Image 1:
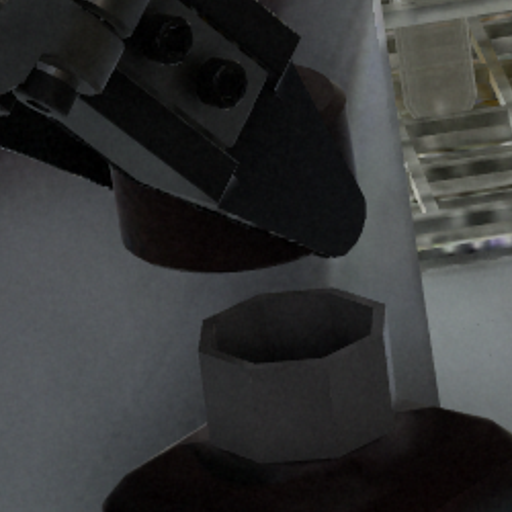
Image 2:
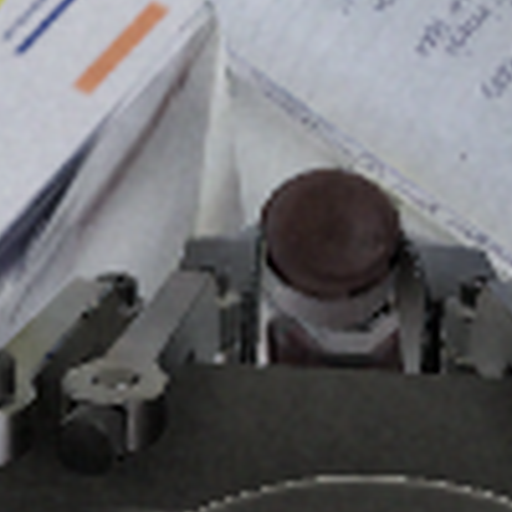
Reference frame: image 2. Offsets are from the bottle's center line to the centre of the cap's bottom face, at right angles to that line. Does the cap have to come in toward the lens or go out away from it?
out
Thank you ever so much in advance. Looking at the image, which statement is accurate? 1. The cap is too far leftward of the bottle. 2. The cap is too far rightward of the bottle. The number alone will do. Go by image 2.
1
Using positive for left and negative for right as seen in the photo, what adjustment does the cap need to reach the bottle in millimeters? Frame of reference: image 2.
-4.8 mm
